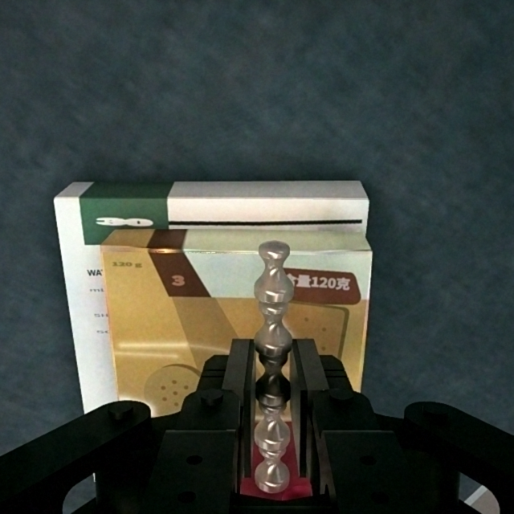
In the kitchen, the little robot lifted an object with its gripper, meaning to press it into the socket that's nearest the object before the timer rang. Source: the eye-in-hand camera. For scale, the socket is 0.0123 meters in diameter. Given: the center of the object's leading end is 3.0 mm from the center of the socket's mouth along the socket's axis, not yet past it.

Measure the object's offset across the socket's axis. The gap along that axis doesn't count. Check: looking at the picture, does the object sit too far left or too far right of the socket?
Too far left
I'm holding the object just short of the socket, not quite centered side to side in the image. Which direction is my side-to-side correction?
Rightward.
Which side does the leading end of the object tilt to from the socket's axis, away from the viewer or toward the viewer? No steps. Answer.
toward
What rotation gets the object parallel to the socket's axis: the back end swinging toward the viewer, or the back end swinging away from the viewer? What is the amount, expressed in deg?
3° toward
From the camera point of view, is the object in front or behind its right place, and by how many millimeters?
Behind, 4 mm
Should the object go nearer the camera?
Yes
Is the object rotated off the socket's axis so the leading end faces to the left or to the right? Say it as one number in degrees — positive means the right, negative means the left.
0
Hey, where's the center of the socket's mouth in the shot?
(301, 501)
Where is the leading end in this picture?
(272, 481)
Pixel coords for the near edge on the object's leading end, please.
(271, 495)
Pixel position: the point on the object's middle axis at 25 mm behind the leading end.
(272, 416)
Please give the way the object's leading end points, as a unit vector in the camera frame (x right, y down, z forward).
[0.00, 0.94, 0.35]
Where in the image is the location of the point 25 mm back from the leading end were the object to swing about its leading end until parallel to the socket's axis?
(272, 418)
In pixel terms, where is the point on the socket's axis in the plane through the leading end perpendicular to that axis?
(302, 493)
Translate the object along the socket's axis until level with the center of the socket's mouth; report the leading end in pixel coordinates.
(272, 489)
